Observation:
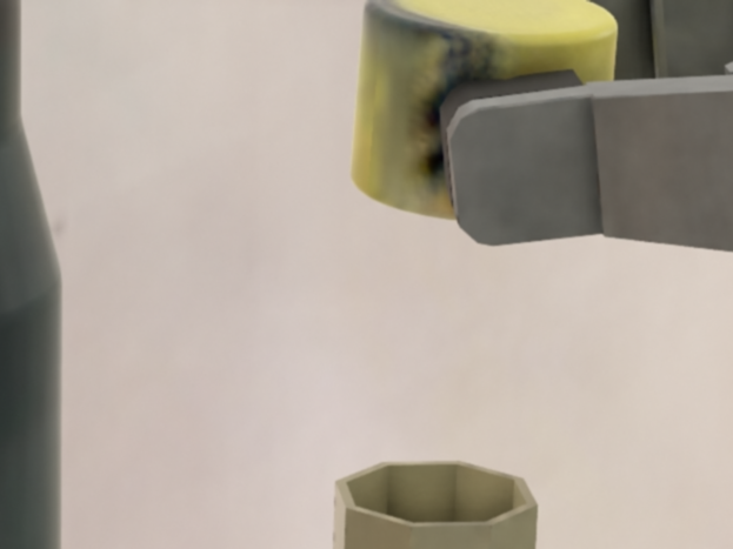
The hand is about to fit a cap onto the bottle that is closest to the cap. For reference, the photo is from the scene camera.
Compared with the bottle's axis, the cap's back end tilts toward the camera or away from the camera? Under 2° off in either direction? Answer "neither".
neither

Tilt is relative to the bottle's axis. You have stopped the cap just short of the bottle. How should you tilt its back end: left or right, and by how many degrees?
Left, 1.9°

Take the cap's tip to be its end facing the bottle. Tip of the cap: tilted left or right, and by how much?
Left by 1.9°

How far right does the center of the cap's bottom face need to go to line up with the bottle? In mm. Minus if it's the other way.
-3.8

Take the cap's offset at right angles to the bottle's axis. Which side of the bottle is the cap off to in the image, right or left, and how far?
Right, 3.8 mm
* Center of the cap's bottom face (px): (476, 191)
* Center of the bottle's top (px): (435, 492)
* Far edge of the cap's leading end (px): (477, 159)
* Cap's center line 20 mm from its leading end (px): (487, 44)
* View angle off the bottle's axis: 70.5°
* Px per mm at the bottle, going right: 7.3
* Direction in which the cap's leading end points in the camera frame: [-0.07, 0.94, 0.33]
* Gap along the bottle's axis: 42.6 mm
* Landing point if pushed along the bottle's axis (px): (463, 492)
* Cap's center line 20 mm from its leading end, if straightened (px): (482, 43)
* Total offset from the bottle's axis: 3.8 mm
